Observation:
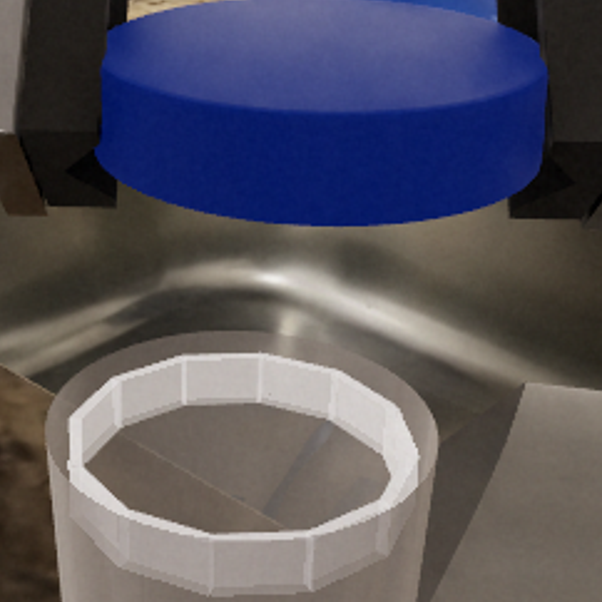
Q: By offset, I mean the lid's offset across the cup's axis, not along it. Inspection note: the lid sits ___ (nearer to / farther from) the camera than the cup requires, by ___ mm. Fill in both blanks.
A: Farther from, 2.8 mm

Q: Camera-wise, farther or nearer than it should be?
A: Farther

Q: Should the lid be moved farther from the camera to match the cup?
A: No

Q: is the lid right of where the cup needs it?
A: yes

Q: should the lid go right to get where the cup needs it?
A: no

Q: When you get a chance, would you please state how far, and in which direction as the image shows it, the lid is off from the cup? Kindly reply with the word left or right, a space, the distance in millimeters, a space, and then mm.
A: right 6.9 mm
